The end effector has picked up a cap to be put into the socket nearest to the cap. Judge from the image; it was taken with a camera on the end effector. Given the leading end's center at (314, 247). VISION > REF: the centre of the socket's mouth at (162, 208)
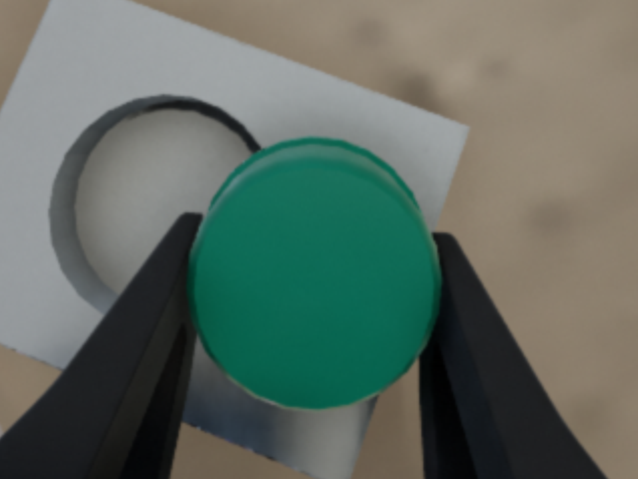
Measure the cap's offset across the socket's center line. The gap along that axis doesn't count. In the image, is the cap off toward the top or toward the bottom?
Bottom
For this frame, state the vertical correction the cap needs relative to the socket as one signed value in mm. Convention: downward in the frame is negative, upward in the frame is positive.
+5 mm
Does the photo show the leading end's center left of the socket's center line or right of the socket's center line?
Right
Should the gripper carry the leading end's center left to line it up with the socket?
Yes
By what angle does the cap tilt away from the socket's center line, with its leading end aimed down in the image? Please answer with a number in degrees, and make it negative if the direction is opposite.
-7
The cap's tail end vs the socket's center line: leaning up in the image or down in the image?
Down
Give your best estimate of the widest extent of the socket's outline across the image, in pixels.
238
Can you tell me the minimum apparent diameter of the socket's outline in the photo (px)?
226
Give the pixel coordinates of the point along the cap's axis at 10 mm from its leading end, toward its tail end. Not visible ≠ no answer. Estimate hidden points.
(314, 266)
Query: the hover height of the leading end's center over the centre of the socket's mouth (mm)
8
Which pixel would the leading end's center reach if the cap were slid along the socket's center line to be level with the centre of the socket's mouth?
(315, 240)
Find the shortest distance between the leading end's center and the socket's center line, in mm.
28
